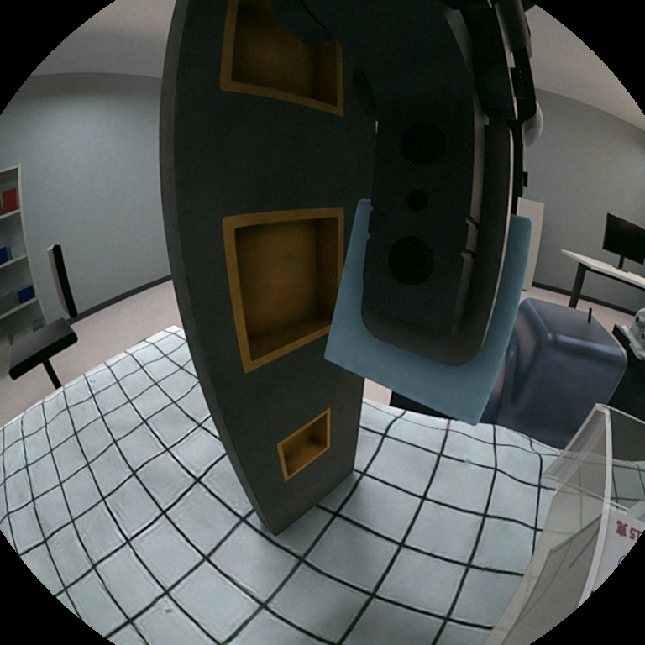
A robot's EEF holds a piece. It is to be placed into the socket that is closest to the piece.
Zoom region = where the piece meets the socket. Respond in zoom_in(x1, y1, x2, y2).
zoom_in(170, 110, 570, 510)
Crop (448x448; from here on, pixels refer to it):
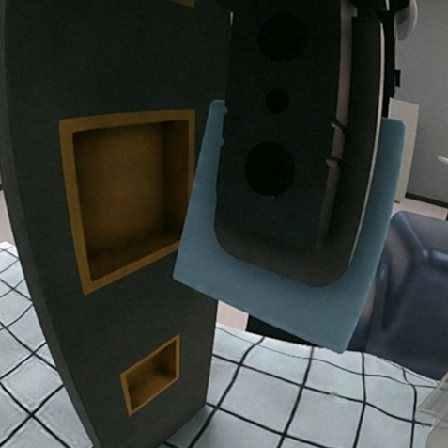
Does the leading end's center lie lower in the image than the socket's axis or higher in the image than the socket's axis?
higher
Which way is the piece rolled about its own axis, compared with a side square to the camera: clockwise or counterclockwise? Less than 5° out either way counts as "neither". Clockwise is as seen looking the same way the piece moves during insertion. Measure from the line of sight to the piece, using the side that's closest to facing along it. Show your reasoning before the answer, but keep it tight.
Across its leading end, its midline runs from [216, 270] to [249, 126]
Square to the camera, that would run from [216, 270] to [250, 126]
So it's rolled about 1° counterclockwise
Final answer: neither
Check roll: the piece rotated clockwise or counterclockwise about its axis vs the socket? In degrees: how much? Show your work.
Across its leading end, its midline runs from [216, 270] to [249, 126]
Matched to the socket, that would run from [229, 264] to [237, 122]
So it's rolled about 20° clockwise
Final answer: clockwise, 20°
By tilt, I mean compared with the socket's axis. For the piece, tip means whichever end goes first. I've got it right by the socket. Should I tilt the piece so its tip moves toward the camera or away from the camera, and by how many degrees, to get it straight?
Tip away from the camera, 2°
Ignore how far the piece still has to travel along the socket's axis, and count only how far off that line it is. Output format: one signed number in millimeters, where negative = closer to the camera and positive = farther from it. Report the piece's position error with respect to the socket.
7.2
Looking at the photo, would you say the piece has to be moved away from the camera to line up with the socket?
No
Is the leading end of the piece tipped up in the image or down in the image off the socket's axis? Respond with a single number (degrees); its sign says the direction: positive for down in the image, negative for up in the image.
+2
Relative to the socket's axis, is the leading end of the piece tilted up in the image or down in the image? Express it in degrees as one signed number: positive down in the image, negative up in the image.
+2
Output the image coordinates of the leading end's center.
[234, 198]
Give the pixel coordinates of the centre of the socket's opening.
[141, 194]
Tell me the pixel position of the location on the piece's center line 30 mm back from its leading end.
[359, 233]
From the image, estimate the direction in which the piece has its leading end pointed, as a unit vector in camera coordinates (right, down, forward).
[-0.74, -0.28, 0.62]
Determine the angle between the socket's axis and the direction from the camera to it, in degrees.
42°
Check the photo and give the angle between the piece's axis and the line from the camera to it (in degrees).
62°
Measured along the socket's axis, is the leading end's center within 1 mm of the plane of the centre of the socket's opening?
no
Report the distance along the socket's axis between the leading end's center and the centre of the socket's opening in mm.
23.5 mm
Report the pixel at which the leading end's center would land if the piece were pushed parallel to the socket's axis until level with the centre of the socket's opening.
[165, 180]
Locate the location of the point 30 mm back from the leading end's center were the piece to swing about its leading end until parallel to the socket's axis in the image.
[357, 237]
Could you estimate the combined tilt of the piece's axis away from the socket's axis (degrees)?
2°
